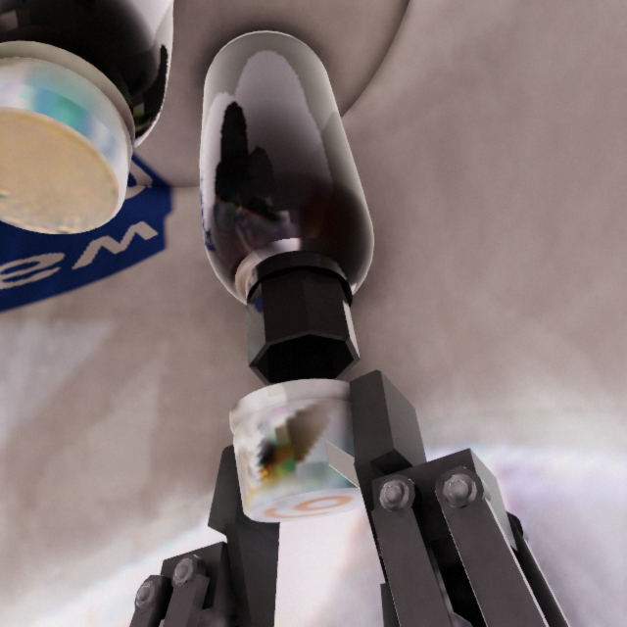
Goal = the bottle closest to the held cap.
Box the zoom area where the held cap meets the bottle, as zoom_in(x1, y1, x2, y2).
zoom_in(170, 270, 430, 530)
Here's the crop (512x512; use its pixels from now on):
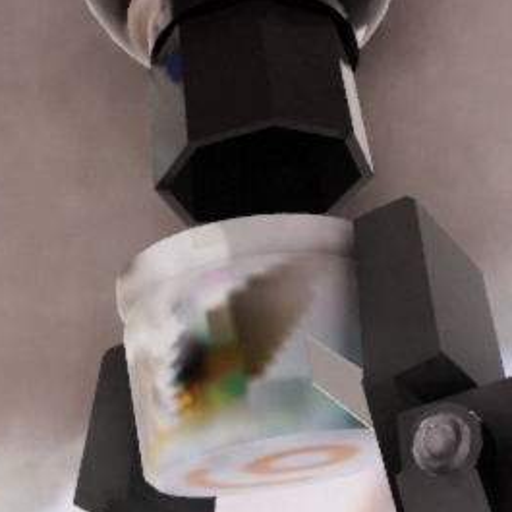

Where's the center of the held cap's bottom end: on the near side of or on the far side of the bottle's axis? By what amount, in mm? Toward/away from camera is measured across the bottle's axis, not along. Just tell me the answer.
Far side, 2.0 mm

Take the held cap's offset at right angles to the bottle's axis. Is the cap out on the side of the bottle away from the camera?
Yes

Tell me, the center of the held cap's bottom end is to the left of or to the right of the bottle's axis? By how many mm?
Left, 2.6 mm

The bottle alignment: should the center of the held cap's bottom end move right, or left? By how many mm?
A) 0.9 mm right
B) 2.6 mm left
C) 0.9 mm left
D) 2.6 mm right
D

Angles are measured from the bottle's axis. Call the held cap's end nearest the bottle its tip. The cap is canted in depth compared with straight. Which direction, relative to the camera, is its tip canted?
Toward the camera

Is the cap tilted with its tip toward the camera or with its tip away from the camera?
It's tilted 4° with its tip toward the camera.

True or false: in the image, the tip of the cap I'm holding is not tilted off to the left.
False

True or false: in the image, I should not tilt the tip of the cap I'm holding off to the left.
True

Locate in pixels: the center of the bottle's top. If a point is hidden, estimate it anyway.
(265, 182)

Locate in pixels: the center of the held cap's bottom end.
(254, 273)

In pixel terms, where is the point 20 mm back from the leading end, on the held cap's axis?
(284, 454)

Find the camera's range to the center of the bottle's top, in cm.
11.4 cm

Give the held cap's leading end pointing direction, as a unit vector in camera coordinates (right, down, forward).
[-0.17, -0.83, 0.54]

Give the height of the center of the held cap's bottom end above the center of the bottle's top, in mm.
10.5 mm

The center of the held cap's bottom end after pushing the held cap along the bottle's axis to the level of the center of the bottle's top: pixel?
(244, 193)
